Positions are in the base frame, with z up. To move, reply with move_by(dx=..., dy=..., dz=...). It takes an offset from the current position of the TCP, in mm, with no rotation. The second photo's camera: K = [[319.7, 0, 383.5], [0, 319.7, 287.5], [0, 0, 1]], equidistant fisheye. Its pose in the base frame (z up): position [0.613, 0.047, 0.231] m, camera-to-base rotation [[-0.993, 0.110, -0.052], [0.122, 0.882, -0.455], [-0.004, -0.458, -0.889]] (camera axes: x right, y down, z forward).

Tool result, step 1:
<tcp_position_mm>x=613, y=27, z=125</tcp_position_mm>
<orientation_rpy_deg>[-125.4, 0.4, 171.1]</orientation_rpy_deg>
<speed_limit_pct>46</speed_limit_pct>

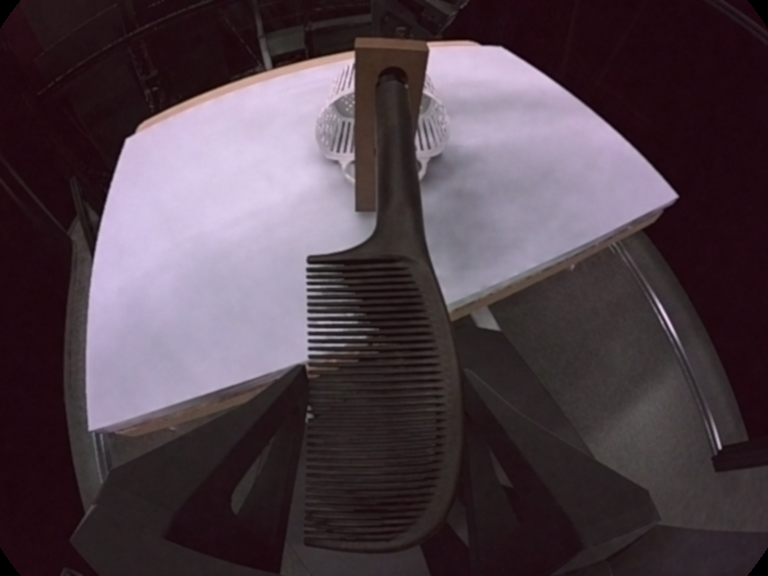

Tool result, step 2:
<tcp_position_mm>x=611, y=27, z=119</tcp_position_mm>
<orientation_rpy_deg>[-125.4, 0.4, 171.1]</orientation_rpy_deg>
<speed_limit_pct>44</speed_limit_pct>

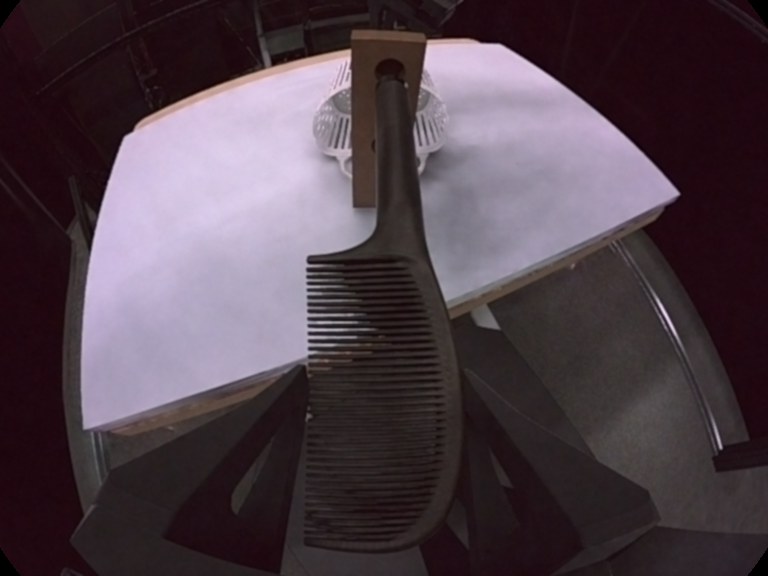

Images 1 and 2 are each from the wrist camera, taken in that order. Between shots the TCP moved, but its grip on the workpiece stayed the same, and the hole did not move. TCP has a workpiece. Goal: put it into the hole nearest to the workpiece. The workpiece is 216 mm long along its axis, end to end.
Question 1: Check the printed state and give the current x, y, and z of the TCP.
x=611, y=27, z=119

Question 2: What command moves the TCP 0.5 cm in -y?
move_by(dx=0, dy=-5, dz=0)

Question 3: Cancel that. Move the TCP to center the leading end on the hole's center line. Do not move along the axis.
move_by(dx=-1, dy=0, dz=-2)

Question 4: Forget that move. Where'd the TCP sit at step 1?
x=613, y=27, z=125
